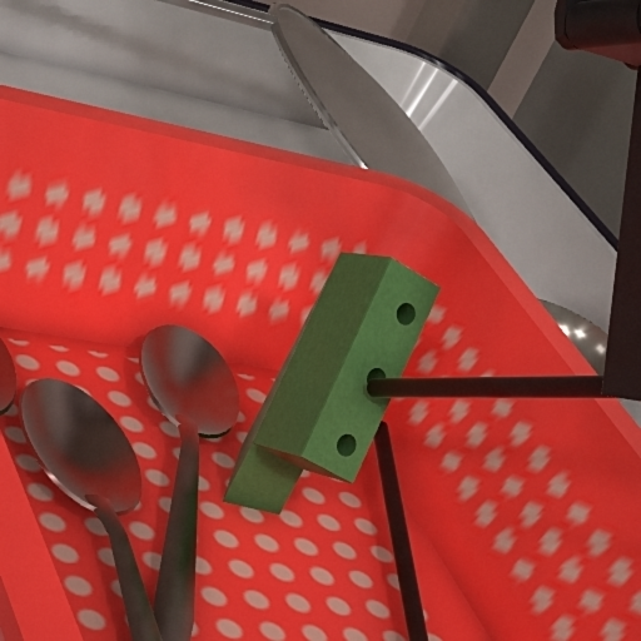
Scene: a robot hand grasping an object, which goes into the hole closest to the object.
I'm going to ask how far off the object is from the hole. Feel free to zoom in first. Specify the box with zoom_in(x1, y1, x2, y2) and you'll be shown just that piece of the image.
zoom_in(310, 330, 440, 460)
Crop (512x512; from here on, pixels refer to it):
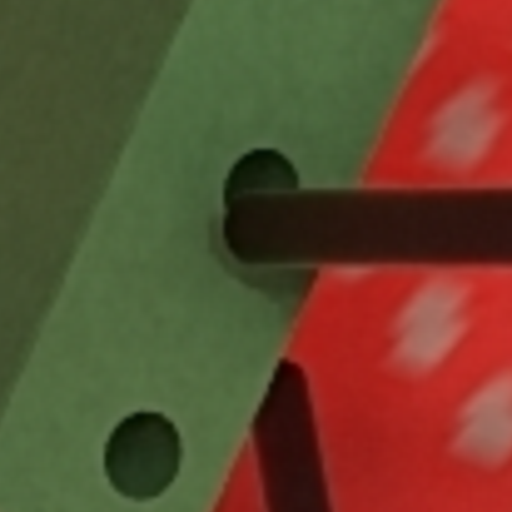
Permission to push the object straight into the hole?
Not yet. Swing the object's rear end 6.7° down in the image, pivoting on its leading end. Shift the object 0.0025 m up in the image and 0.0019 m away from the camera. Then guide it straight in.
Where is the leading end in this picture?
(253, 227)
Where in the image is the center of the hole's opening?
(261, 193)
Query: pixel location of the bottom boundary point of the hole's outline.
(252, 237)
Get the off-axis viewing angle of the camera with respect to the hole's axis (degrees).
33.0
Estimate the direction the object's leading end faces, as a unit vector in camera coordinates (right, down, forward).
[-0.53, 0.03, 0.85]
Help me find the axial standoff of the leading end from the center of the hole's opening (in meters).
0.0028
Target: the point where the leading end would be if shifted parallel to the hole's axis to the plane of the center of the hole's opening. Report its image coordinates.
(232, 223)
